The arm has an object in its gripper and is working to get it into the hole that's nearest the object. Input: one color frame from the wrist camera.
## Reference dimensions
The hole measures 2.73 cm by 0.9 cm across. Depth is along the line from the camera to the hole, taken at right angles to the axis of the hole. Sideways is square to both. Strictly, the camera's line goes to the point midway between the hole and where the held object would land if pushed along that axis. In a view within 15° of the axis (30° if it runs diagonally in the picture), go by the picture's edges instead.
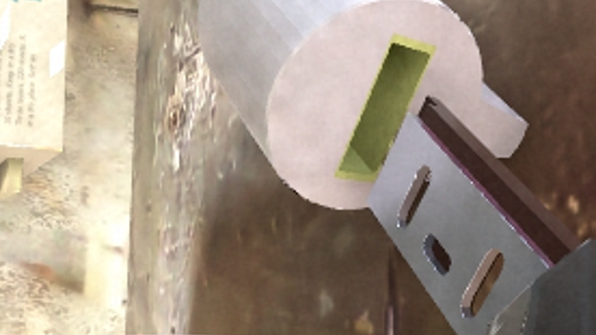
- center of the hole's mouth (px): [382, 113]
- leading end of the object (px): [401, 151]
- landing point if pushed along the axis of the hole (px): [375, 122]
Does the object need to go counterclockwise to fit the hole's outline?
Yes
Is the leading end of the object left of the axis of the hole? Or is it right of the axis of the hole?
left
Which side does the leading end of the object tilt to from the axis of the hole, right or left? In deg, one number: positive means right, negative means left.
1
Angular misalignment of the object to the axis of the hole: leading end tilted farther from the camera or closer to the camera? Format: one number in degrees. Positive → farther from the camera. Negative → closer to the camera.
8
